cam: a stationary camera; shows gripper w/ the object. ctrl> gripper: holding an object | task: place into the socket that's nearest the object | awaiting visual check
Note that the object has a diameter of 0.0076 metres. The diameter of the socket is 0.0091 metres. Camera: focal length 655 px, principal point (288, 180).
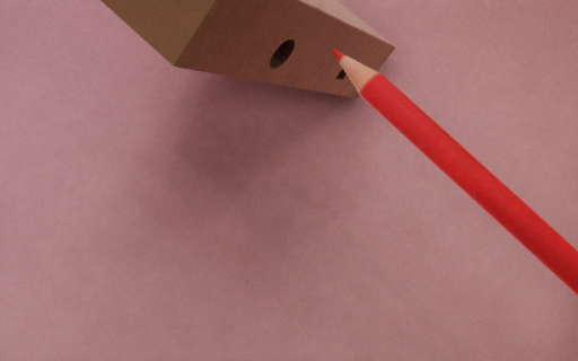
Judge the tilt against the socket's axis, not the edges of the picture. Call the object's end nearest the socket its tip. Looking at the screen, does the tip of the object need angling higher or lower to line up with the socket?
Lower
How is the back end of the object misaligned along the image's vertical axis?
Tilted down
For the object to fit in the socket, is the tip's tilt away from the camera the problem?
No
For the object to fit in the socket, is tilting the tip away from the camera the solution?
Yes
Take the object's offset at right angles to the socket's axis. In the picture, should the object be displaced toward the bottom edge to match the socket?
Yes
